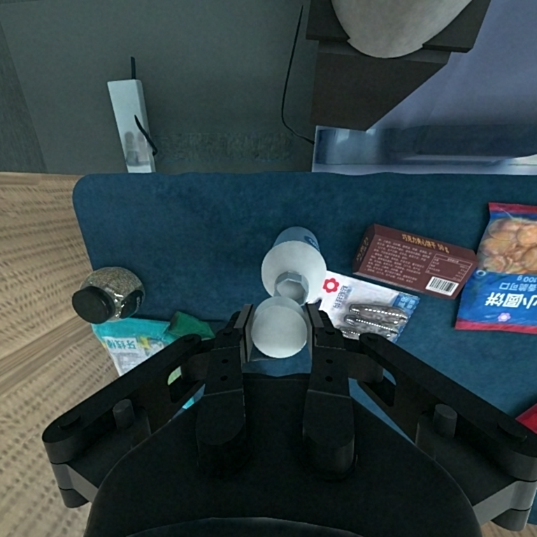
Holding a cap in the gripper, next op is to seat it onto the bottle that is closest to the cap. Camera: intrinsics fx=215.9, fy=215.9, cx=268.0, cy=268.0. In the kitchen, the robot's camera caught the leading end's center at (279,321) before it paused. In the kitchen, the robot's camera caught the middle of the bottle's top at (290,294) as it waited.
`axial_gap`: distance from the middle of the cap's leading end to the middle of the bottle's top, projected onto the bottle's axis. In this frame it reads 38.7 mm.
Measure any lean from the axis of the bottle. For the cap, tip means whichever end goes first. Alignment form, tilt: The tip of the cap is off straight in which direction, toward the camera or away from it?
The tip is off straight by 11.4° away from the camera.
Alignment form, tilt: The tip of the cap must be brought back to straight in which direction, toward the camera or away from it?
The tip must be brought back 11.4° toward the camera.
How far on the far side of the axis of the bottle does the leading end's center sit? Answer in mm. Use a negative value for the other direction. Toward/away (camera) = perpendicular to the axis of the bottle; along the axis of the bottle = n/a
+0.9
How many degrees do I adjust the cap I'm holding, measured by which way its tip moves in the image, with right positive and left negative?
4.8°
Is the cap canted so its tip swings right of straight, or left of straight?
Left
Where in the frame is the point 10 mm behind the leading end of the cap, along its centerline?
(279,327)
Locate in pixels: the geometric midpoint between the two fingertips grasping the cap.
(279,320)
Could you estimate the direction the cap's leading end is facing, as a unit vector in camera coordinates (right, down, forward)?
[0.05, -0.19, 0.98]
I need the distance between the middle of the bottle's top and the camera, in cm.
18.7 cm
